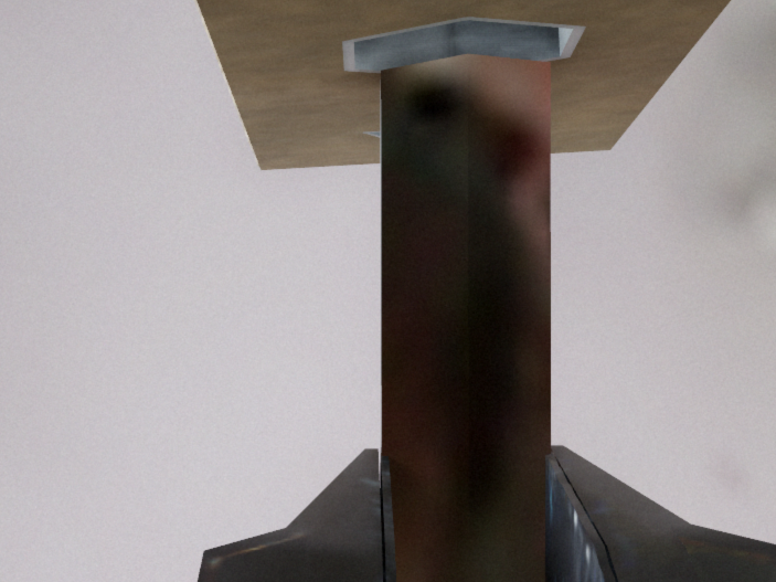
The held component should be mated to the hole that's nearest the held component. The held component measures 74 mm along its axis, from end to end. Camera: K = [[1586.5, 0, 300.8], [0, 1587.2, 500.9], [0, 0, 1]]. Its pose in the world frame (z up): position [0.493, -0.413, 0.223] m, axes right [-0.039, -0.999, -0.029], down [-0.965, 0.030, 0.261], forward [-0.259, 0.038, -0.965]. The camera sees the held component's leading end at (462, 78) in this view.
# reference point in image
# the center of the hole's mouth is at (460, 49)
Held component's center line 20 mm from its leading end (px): (471, 323)
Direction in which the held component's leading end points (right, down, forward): [-0.04, -1.00, 0.01]
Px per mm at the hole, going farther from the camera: 3.2
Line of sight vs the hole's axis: 76°
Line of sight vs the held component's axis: 75°
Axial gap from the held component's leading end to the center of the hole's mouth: 0.8 mm
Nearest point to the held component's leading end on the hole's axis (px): (460, 59)
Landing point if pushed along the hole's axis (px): (462, 68)
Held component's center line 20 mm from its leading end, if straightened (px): (473, 323)
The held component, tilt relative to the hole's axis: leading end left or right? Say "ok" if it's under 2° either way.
ok
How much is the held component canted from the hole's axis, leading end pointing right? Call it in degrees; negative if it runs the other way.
1
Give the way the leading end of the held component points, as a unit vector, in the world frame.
[0.96, 0.01, -0.26]
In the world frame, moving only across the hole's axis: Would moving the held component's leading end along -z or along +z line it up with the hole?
+z
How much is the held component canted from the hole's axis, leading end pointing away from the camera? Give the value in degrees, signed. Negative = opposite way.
2
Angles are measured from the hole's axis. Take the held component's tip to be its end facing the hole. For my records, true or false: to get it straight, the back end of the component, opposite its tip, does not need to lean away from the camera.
False
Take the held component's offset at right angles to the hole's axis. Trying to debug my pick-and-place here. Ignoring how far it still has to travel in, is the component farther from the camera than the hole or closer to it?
Farther
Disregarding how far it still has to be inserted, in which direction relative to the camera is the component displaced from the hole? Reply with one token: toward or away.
away
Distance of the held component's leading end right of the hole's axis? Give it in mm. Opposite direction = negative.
0.1
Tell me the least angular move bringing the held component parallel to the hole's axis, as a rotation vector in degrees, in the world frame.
[0, -2, 1]
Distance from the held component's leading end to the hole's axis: 6.3 mm
